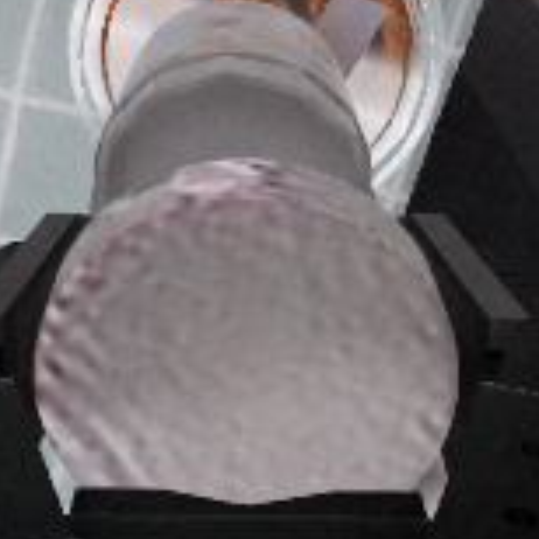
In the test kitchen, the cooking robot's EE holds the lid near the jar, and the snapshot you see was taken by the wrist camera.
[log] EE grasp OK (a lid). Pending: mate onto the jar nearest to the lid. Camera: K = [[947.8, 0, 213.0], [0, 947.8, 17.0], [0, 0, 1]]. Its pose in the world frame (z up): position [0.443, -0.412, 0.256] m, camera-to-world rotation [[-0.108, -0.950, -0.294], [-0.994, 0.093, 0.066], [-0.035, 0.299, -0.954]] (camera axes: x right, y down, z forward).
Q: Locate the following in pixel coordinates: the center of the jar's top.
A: (231, 206)

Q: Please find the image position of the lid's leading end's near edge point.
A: (248, 157)

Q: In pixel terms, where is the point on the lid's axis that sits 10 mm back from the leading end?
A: (244, 385)

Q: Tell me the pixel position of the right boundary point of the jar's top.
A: (375, 210)

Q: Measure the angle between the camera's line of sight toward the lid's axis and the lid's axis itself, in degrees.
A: 35°

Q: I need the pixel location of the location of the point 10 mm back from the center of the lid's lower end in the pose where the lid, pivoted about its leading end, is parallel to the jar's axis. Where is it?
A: (243, 386)

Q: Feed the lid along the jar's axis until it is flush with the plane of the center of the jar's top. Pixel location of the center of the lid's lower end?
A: (245, 220)

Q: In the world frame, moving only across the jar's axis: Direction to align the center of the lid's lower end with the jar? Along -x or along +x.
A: +x

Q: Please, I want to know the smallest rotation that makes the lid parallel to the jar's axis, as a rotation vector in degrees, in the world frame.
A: [-1, -1, 0]

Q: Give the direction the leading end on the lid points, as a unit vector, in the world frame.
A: [-0.01, 0.01, -1.00]

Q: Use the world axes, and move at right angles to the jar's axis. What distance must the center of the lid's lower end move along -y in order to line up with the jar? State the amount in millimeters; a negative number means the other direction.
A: -2.0

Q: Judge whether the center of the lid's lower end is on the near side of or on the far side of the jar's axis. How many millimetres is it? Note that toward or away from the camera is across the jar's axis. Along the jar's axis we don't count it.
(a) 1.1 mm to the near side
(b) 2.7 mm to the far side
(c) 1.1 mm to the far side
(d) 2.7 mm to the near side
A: b

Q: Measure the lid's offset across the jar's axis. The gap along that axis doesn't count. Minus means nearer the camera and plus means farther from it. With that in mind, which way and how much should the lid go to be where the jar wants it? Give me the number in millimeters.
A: -2.7 mm

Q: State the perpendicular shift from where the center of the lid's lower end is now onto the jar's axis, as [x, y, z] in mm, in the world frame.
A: [3.0, 2.0, 0.0]

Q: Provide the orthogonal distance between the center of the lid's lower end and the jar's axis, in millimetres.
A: 3.6 mm
